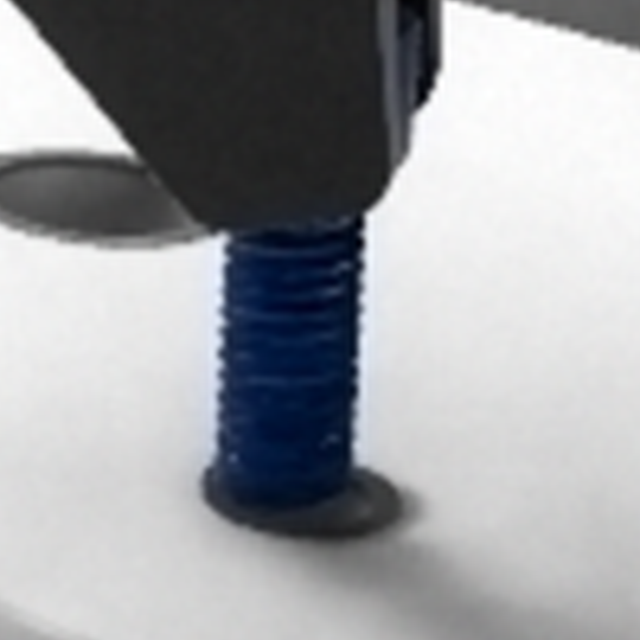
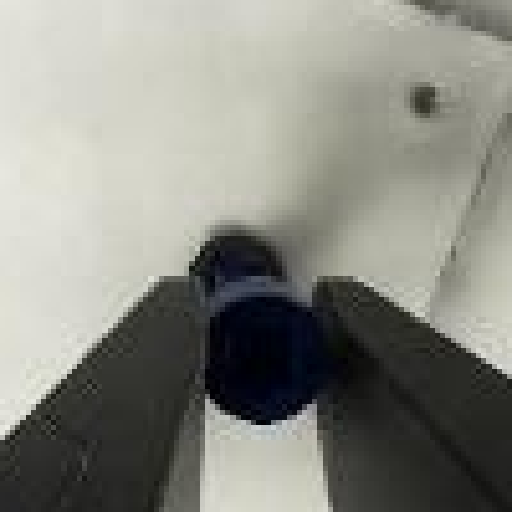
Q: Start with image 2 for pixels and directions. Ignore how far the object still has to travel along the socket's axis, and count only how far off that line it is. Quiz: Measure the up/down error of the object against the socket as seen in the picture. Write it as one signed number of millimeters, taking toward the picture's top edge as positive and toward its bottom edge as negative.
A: -0.9 mm
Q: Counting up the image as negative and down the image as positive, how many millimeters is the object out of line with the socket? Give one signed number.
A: +0.9 mm
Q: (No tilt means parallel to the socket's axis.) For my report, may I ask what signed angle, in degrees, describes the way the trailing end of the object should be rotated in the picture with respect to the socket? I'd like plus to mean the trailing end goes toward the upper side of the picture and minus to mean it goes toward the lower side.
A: +4°
